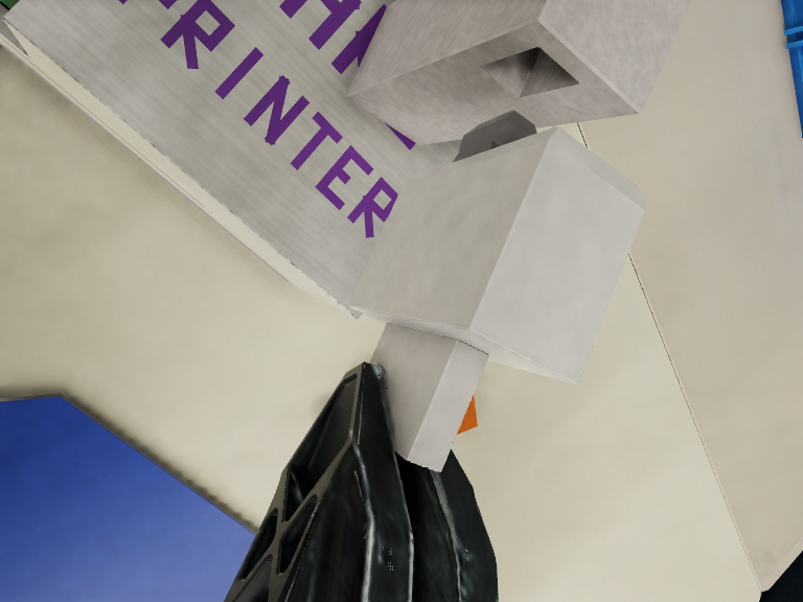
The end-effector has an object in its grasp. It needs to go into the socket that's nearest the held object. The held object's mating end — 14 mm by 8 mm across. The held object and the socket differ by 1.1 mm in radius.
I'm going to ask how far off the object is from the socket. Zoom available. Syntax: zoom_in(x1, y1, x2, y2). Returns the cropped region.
zoom_in(260, 20, 660, 420)
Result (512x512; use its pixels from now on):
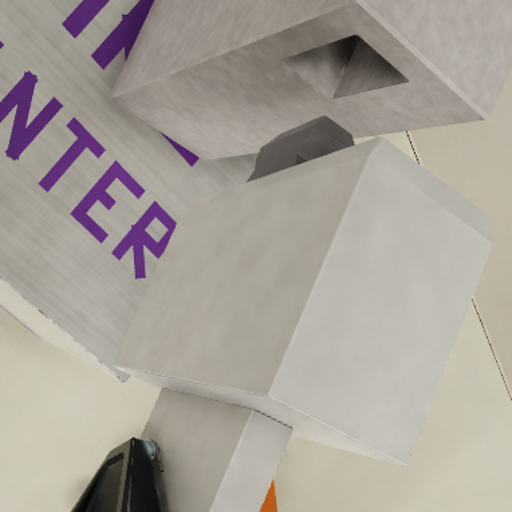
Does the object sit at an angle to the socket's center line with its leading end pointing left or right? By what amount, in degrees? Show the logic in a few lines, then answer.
Leading end at x=315, y=133
50 mm back along its center line: x=173, y=461
If it were straight, that would be at x=167, y=457
The difference has a component of 7.6 px right
At about 7.39 px/mm, that's 7.6 / 7.39 = 1.0 mm
Its tail end leans asin(1.0 / 50) = 1° that way, so its leading end points left
Final answer: 1° left
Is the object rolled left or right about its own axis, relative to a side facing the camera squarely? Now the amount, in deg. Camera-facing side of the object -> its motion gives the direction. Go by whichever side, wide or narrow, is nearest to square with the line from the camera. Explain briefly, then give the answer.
Across its leading end, its midline runs from x=298, y=120 to x=332, y=145
Square to the camera, that would run from x=294, y=124 to x=337, y=142
So it's rolled about 26° right
Final answer: 26° right
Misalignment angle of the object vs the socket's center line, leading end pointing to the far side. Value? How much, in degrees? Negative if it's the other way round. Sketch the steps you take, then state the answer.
If it were straight, the object would be seen about 68° from end-on
It's seen about 63° from end-on
Its tail end leans 68 - 63 = 5° to the near side, so its leading end points to the far side
Final answer: +5
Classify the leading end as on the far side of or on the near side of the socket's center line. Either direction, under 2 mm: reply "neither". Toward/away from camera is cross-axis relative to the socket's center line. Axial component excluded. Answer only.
Far side
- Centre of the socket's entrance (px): x=342, y=70
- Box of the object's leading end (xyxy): [274, 109, 360, 154]
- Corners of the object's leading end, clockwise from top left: x=274, y=131, x=324, y=109, x=360, y=135, x=308, y=154
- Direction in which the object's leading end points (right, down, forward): [0.40, -0.91, 0.12]
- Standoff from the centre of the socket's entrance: 6.9 mm
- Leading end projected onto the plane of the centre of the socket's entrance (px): x=335, y=89
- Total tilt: 5°
